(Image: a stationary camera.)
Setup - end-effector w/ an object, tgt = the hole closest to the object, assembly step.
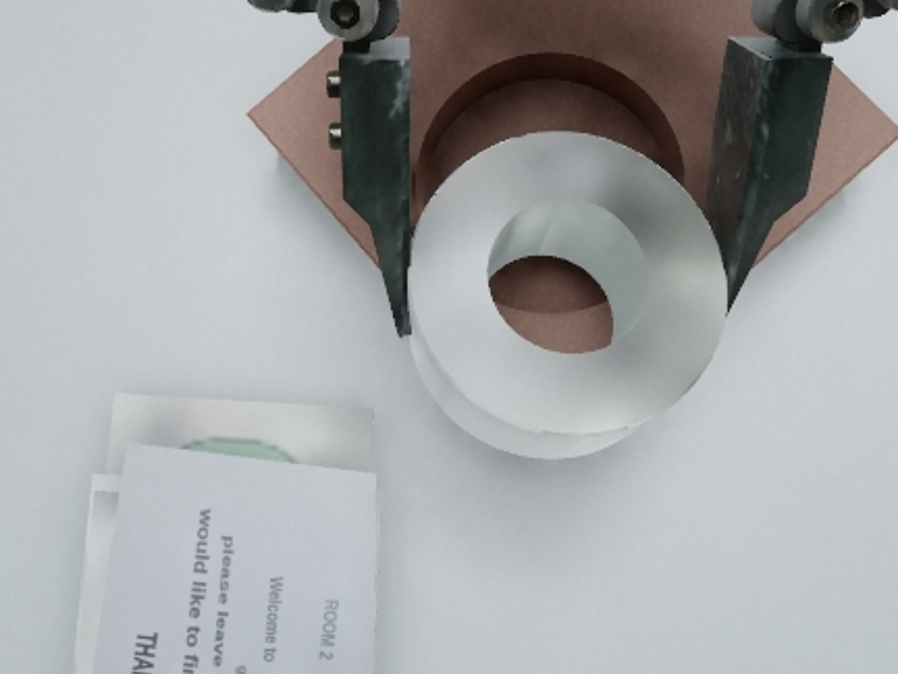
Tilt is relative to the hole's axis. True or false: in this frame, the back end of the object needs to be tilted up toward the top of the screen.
False

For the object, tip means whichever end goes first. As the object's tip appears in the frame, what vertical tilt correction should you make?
Tip tilted up

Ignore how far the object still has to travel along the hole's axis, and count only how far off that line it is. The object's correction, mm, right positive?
1.8 mm

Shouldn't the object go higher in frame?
Yes

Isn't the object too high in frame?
No

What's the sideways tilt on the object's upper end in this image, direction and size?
Right, 6°
